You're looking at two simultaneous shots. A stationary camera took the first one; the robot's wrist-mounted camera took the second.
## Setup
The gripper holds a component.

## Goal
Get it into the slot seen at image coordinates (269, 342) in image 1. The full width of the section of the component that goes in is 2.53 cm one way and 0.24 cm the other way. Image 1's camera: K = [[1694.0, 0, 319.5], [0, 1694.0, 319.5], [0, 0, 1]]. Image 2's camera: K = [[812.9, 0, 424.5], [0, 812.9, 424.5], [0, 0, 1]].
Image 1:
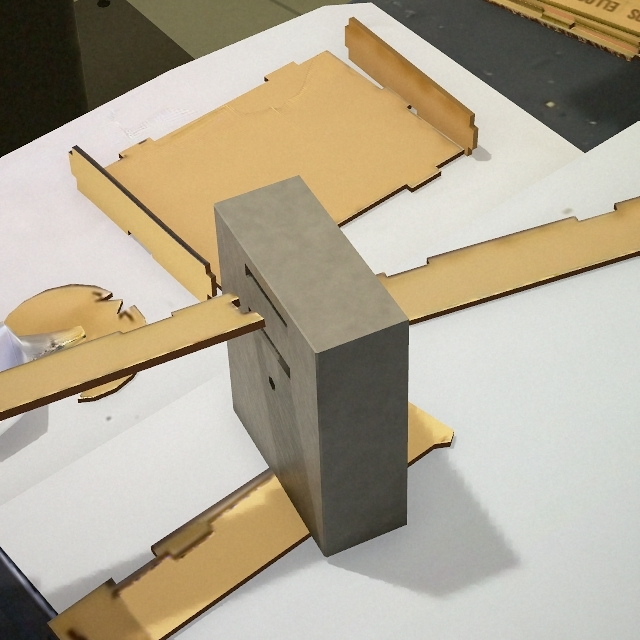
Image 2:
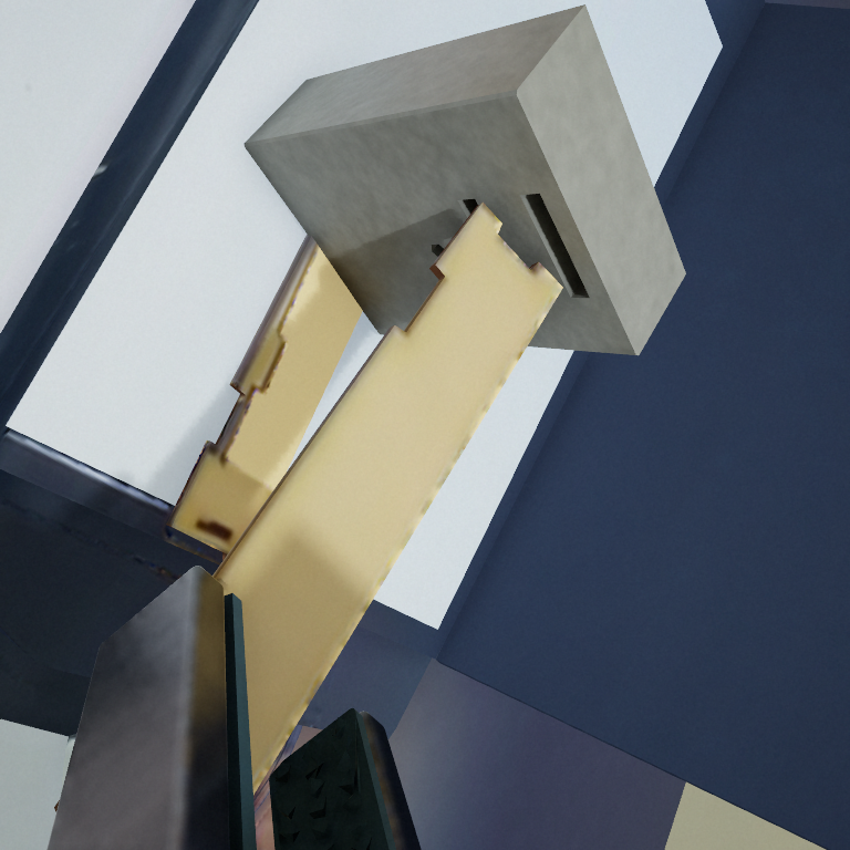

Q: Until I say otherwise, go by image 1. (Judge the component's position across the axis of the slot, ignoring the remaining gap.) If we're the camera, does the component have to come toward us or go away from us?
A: away from us
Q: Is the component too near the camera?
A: Yes
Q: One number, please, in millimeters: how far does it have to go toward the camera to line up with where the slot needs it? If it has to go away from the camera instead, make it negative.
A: -5.9 mm
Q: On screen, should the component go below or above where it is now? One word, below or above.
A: below
